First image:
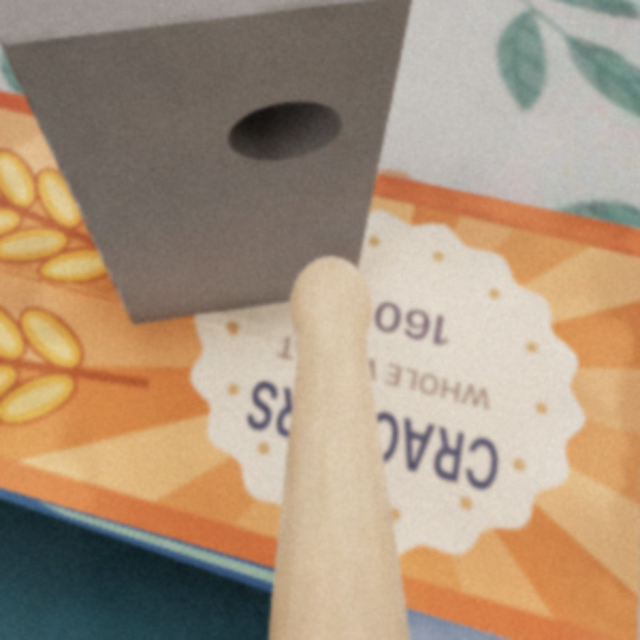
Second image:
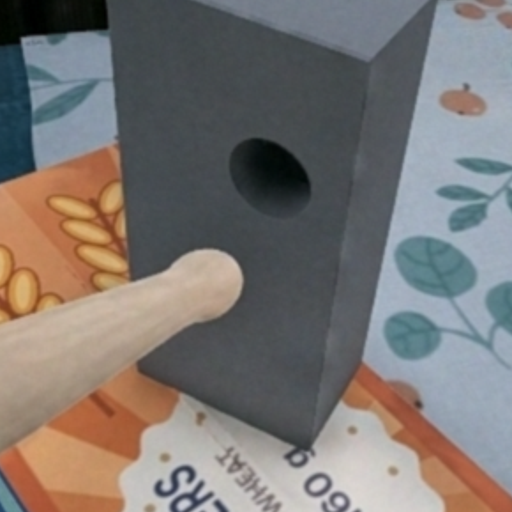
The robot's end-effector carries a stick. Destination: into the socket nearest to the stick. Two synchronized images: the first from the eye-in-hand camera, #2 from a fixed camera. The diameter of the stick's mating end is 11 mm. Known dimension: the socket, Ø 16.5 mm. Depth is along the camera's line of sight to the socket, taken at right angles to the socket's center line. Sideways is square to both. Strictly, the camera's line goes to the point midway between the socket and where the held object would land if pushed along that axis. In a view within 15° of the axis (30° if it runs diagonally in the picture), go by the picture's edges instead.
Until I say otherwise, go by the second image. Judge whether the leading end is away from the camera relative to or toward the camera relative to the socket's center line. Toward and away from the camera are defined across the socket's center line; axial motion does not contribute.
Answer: away
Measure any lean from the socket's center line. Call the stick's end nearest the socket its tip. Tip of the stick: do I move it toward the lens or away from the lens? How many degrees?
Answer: Toward the lens, 9°
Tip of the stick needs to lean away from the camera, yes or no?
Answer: No
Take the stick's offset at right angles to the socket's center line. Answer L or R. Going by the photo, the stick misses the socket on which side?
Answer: R
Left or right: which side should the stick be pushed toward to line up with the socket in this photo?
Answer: left
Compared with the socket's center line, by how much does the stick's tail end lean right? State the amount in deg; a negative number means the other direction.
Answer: -16
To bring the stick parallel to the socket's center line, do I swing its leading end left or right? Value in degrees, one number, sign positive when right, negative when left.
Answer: -16
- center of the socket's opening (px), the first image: [285, 132]
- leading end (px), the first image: [330, 263]
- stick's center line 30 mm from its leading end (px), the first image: [335, 473]
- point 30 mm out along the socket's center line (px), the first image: [321, 335]
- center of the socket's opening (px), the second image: [269, 179]
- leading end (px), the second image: [231, 271]
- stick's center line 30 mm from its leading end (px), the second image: [93, 339]
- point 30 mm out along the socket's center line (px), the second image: [173, 281]
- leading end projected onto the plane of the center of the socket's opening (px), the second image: [284, 210]
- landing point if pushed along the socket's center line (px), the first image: [308, 147]
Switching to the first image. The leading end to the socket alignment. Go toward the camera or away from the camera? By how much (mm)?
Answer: toward, 6 mm
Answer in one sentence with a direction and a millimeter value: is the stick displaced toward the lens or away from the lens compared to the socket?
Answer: It is displaced 6 mm away from the lens.
